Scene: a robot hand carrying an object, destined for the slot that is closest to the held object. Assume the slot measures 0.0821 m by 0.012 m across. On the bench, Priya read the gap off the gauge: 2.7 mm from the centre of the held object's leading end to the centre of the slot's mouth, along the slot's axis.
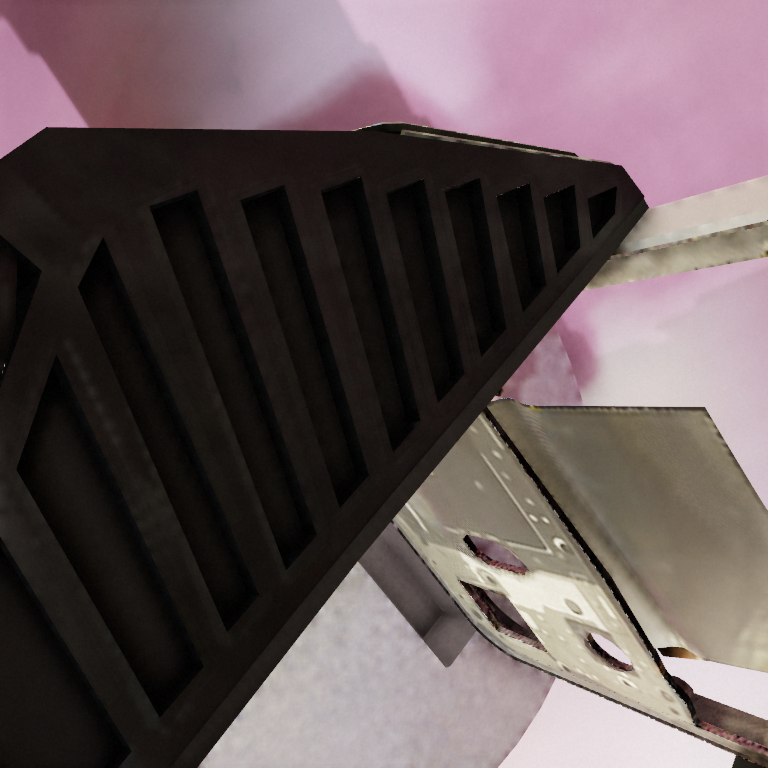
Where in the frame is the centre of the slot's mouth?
x=335, y=482
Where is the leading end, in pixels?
x=388, y=493
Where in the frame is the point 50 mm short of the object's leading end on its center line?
x=591, y=531
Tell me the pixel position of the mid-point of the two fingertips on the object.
x=736, y=485
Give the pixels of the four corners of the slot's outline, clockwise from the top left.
x=156, y=317, x=211, y=275, x=484, y=620, x=447, y=669
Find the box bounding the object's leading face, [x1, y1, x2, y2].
[259, 332, 498, 635]
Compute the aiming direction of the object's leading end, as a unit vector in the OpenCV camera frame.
[-0.50, 0.03, 0.87]
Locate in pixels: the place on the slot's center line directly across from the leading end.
x=342, y=482
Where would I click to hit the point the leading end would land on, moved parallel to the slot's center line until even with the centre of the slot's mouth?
x=380, y=494
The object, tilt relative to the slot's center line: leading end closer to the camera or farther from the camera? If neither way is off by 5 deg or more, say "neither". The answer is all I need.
neither
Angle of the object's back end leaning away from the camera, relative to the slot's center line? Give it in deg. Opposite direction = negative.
-1
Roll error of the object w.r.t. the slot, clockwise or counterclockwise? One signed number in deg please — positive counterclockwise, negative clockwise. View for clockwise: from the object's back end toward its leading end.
1
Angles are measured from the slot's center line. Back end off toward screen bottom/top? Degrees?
Toward screen bottom, 6°
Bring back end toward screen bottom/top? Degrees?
Toward screen top, 6°
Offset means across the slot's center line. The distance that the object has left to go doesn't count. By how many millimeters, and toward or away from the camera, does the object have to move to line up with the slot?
9.1 mm toward the camera.
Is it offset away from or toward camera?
Away
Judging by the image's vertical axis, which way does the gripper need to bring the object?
Up
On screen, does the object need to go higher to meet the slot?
Yes
